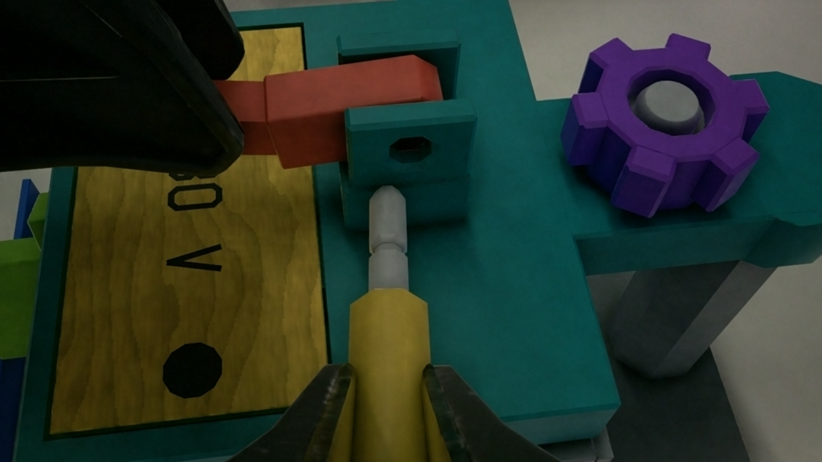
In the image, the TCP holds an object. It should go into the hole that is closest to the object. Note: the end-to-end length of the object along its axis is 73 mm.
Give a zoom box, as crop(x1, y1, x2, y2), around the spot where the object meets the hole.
crop(260, 50, 510, 300)
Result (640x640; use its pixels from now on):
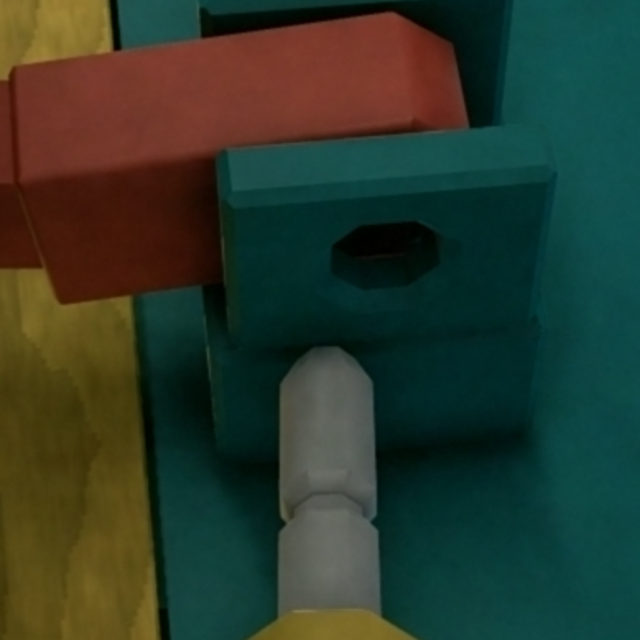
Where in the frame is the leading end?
x=326, y=365
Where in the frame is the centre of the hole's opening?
x=389, y=267
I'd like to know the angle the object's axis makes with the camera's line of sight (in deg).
43
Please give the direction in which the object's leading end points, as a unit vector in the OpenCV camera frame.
[-0.03, -0.72, 0.69]
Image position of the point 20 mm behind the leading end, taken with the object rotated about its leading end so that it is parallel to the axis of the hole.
x=350, y=561
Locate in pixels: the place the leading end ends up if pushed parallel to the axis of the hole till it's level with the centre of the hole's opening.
x=322, y=331
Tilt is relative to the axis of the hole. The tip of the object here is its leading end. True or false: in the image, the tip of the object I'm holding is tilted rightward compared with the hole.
True
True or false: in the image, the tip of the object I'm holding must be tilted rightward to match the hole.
False
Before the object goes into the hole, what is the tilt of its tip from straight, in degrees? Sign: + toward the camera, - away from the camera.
-13°
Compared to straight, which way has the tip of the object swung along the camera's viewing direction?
Away from the camera
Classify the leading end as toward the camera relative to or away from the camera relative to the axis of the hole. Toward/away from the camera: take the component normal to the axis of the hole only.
away
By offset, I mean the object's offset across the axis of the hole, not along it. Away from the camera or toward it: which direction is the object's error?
Away from the camera.
